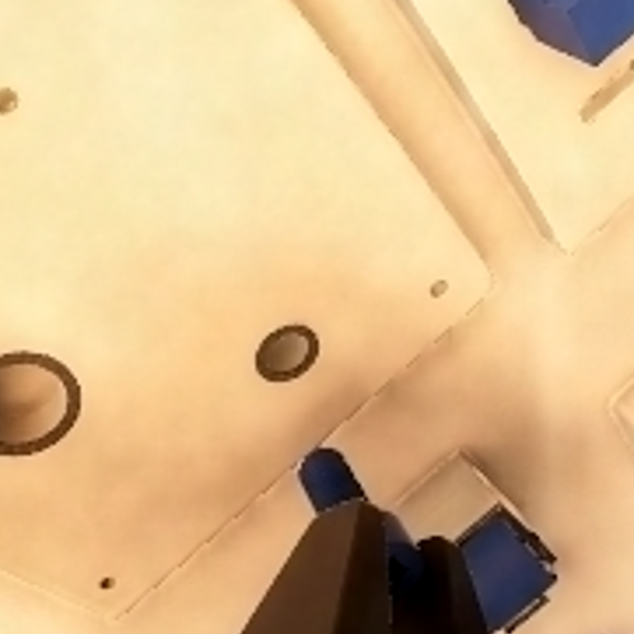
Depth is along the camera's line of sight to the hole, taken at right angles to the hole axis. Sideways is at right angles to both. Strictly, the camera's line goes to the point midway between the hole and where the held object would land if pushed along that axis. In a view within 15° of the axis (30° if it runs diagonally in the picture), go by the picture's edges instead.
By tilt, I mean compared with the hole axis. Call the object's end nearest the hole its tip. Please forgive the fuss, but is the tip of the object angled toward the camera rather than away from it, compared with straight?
No
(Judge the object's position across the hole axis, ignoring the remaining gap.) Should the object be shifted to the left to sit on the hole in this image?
No
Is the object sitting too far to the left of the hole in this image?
Yes
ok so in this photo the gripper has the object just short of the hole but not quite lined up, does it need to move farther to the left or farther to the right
farther to the right
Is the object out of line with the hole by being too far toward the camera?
No
